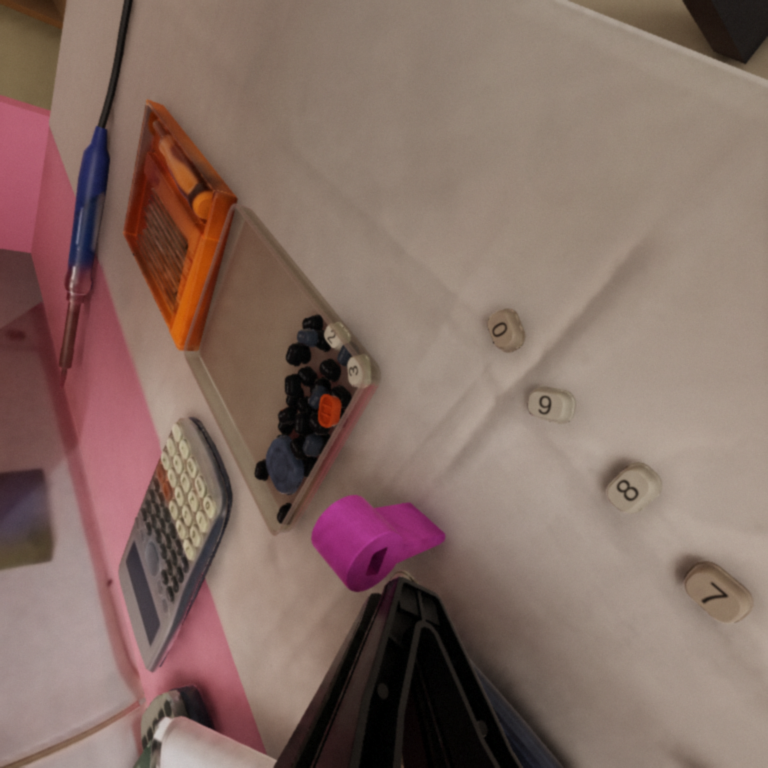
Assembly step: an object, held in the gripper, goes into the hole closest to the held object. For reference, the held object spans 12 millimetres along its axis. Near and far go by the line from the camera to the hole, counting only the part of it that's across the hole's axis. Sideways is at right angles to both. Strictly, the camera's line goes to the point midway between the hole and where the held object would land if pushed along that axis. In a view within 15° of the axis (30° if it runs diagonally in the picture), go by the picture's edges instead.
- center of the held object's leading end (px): [389, 577]
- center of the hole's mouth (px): [376, 562]
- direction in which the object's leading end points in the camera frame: [-0.68, -0.64, 0.36]
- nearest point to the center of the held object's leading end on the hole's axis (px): [387, 575]
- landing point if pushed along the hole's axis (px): [378, 565]
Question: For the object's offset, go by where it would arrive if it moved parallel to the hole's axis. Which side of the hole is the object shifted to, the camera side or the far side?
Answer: The far side, 2.0 mm.
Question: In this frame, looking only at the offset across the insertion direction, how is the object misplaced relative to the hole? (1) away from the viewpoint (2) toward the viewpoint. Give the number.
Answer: 1
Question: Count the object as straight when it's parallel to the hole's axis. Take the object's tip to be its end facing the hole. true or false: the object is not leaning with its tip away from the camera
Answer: true
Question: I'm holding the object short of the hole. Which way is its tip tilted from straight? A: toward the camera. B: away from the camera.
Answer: A
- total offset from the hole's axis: 2.0 mm
